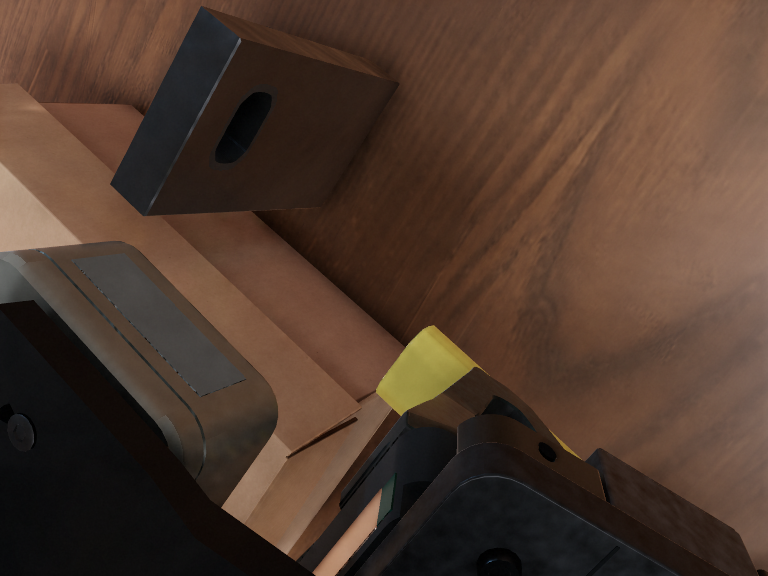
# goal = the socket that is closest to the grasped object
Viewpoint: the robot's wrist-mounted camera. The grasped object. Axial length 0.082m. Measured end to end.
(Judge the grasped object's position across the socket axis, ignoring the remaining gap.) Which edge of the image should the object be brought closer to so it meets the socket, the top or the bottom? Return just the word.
top

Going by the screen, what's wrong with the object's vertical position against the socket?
It's low

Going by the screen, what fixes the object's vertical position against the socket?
Bring it higher

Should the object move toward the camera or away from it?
away

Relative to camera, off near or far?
Near

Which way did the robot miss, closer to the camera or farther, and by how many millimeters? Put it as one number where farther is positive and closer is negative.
-8 mm
